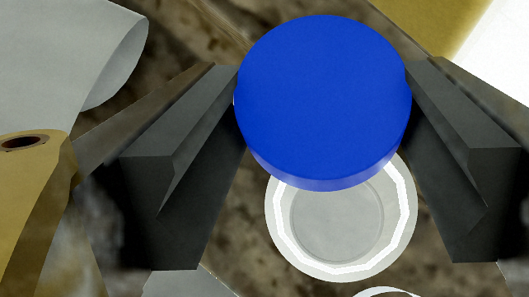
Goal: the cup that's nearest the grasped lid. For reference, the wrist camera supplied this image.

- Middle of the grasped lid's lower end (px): (323, 112)
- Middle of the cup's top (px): (341, 206)
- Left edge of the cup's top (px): (272, 206)
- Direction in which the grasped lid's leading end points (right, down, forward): [-0.01, 0.18, 0.98]
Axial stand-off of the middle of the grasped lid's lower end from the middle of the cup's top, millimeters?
Hard to tell from nearly end-on: probably 0 to 8 mm. A side view would settle it.
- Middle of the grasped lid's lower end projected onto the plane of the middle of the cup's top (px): (323, 118)
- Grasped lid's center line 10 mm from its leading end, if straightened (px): (323, 100)
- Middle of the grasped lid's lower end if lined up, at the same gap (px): (342, 204)
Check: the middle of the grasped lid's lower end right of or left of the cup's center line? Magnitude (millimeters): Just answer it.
Left, 5.2 mm
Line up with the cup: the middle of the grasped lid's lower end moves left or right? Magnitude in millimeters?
Right, 5.2 mm
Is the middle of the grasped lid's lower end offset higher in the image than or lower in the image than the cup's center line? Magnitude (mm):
Higher, 25.5 mm
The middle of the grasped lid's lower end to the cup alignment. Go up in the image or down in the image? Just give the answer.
Down
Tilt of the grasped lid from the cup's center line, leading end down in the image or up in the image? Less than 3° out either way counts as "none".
Down
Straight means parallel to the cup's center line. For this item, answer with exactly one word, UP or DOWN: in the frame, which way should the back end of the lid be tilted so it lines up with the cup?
DOWN
